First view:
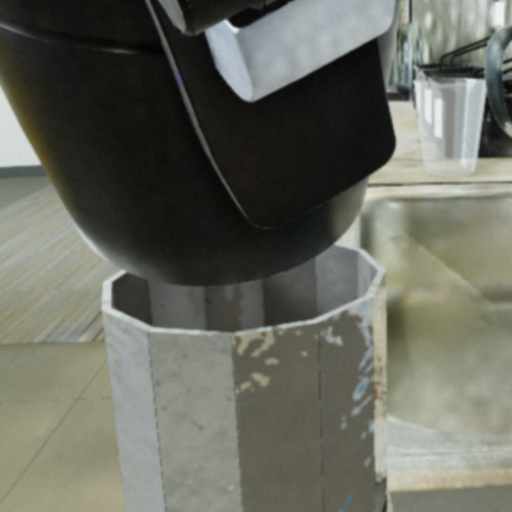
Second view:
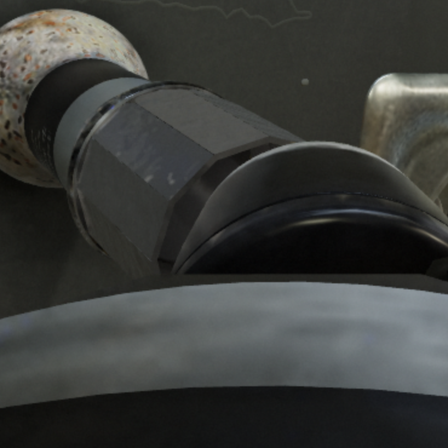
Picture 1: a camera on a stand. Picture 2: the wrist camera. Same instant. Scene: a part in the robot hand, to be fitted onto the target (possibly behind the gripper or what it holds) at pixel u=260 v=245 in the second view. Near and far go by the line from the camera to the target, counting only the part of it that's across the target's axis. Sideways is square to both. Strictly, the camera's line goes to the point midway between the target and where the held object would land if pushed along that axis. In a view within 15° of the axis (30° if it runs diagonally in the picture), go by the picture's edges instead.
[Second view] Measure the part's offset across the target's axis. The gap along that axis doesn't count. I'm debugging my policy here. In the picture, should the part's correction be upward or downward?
Downward

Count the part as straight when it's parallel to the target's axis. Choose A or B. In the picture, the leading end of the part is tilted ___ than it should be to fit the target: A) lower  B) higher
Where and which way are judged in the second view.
B

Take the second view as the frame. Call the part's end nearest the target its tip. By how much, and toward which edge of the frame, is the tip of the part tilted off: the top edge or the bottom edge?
18° toward the top edge

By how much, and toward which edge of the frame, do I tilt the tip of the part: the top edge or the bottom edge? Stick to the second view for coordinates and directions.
18° toward the bottom edge

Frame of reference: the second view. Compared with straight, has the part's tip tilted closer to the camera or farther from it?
Farther from the camera.

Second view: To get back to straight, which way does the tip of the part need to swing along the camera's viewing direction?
Toward the camera

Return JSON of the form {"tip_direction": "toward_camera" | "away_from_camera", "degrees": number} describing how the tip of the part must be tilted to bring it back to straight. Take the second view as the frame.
{"tip_direction": "toward_camera", "degrees": 22}

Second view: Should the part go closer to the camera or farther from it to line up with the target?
Closer
